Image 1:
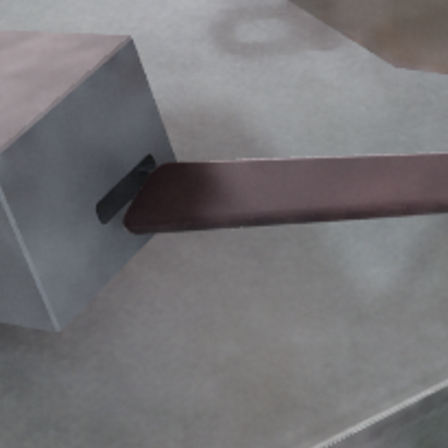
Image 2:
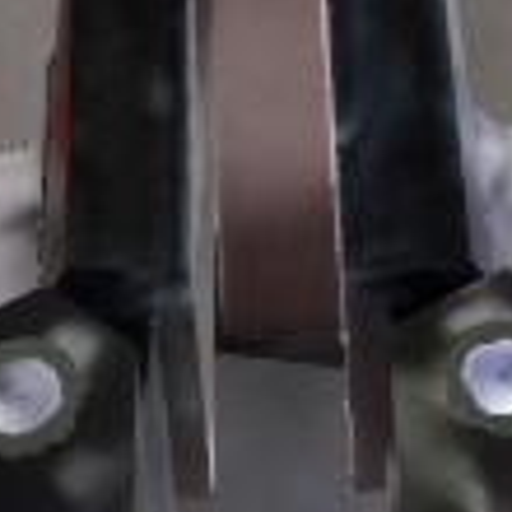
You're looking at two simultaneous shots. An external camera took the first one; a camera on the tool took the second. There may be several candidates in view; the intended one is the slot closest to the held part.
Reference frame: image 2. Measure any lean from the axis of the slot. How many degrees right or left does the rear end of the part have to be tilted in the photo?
3.0° right.
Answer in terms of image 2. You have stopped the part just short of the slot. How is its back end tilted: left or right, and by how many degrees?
Left, 3.0°
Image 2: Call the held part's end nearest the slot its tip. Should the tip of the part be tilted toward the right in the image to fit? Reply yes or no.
no
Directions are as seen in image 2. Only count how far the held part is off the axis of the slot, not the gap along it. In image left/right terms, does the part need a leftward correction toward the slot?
Yes
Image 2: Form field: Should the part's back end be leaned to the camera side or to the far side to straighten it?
The back end should be leaned 6.9° to the far side.
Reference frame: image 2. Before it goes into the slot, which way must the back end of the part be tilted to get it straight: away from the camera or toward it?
The back end must be tilted 6.9° away from the camera.
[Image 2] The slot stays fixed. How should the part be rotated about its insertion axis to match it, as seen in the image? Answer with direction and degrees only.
clockwise 12.0 degrees
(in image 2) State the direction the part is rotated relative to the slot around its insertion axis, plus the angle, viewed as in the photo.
counterclockwise, 12.0°
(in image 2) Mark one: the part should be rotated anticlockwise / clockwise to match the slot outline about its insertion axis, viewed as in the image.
clockwise
